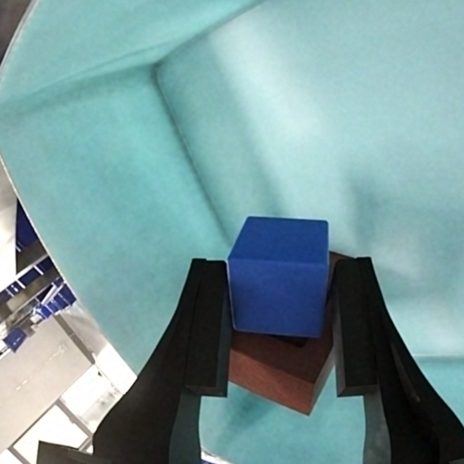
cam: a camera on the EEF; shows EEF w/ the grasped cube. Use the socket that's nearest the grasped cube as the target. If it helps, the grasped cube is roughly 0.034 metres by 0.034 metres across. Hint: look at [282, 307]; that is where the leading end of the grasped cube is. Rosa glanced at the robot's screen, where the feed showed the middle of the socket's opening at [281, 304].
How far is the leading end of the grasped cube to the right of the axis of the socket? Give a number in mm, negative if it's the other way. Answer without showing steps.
0.2
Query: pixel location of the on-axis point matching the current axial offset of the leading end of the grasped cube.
[281, 290]
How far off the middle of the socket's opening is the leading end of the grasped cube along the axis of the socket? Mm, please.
9.4 mm
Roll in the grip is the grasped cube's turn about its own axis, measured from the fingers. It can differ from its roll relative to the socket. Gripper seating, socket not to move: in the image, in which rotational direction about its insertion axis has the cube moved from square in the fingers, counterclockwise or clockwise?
Clockwise
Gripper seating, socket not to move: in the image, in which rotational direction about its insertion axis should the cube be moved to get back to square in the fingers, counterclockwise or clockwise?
Counterclockwise
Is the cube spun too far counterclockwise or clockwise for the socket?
Counterclockwise
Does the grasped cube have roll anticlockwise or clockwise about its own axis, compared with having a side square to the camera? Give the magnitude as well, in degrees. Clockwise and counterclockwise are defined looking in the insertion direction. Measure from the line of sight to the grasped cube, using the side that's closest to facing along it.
Clockwise, 7°
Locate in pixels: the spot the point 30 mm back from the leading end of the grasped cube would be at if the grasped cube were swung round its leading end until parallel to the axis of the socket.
[282, 251]
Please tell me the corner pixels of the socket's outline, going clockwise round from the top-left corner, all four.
[265, 268], [334, 291], [302, 348], [225, 317]
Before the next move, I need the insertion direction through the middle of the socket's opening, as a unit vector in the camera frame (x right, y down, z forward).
[0.00, 0.84, 0.55]
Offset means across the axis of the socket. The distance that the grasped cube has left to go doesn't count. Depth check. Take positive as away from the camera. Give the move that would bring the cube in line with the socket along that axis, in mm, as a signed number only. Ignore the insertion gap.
+10.4
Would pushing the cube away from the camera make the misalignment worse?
No
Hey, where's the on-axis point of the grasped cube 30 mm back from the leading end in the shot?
[282, 245]
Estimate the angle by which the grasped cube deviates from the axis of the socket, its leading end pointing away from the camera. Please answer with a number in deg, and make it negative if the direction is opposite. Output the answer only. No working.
-7
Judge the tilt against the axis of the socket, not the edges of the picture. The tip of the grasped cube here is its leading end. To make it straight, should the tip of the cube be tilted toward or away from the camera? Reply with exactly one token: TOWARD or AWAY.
AWAY
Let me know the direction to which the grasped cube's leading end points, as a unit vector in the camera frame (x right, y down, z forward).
[0.00, 0.90, 0.44]
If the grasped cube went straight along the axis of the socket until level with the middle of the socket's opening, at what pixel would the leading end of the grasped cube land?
[282, 322]
